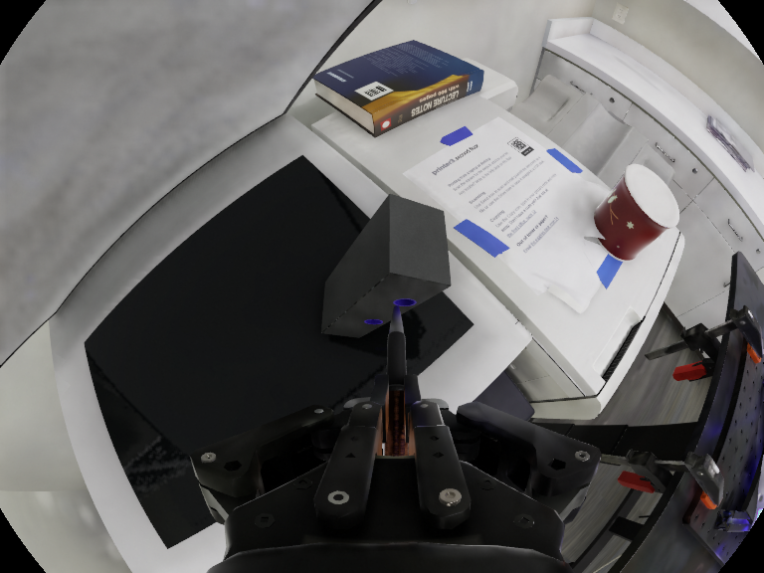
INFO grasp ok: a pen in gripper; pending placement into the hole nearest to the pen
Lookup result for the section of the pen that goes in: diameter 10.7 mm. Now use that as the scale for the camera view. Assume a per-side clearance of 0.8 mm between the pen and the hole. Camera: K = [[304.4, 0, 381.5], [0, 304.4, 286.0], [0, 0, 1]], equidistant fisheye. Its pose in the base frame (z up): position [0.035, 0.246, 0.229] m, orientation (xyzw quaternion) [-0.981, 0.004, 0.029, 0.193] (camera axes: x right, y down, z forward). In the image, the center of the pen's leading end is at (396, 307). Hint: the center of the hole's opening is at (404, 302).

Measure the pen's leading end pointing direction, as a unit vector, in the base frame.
[0.01, 0.98, -0.20]
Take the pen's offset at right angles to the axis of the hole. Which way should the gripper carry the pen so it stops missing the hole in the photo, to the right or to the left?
It should carry it to the right.
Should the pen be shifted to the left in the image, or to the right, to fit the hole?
It should be shifted to the right.
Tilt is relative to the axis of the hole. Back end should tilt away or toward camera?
away
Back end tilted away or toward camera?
toward
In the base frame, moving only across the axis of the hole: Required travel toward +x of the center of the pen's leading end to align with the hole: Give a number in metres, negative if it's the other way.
+0.005
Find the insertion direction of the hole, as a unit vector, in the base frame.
[0.01, 1.00, 0.00]
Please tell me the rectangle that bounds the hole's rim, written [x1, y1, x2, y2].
[395, 299, 414, 305]
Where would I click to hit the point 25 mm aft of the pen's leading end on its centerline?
(396, 344)
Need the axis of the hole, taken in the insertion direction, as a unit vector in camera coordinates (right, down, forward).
[0.01, -0.93, 0.38]
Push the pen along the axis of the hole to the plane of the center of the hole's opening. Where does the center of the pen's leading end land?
(396, 303)
